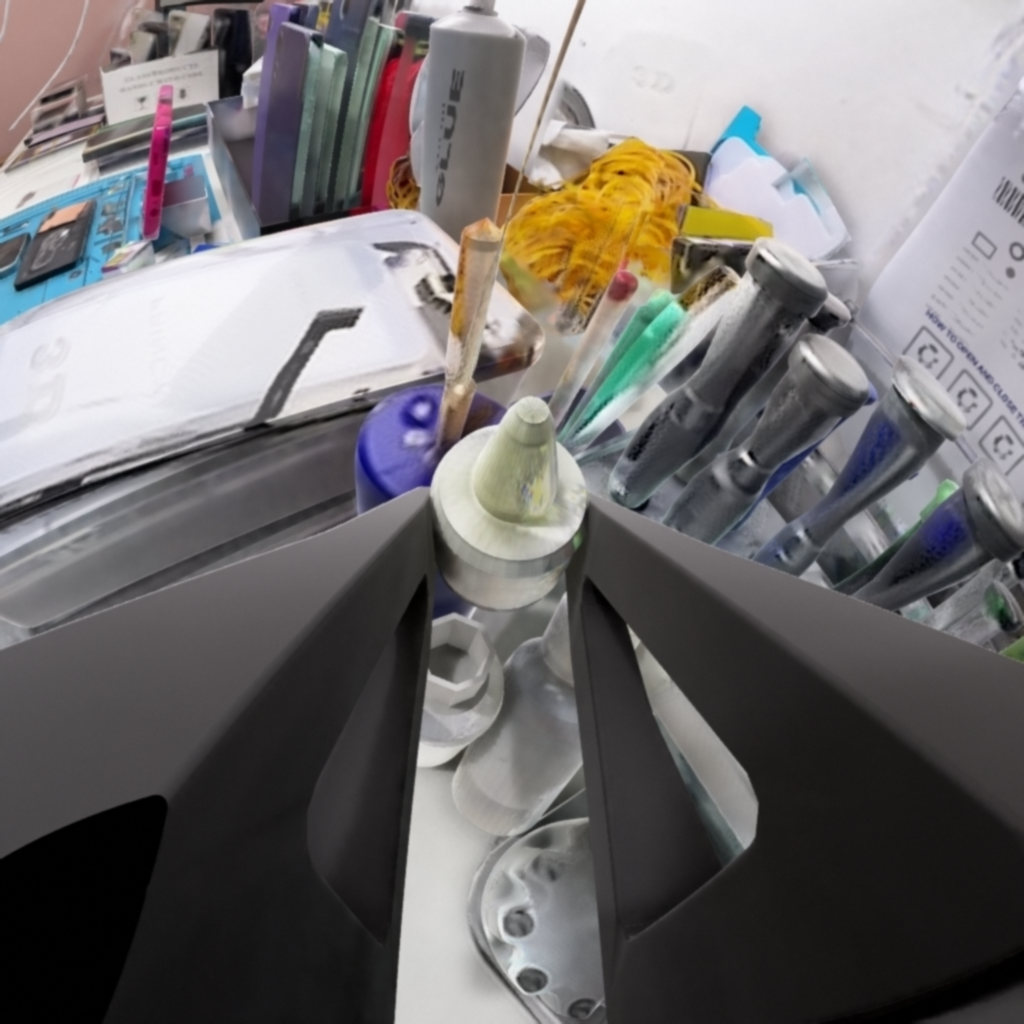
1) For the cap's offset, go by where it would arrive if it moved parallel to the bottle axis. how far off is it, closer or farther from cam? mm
farther, 9 mm

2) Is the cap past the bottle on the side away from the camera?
Yes

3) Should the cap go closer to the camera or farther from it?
Closer

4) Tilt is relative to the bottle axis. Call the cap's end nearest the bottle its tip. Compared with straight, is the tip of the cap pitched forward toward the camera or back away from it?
The tip is pitched back away from the camera.

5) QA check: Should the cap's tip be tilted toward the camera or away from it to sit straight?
The tip should be tilted 8° toward the camera.

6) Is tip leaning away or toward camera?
away

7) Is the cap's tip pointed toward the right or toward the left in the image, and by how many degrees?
Toward the right, 4°

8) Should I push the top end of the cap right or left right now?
Right

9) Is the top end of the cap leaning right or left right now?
Left
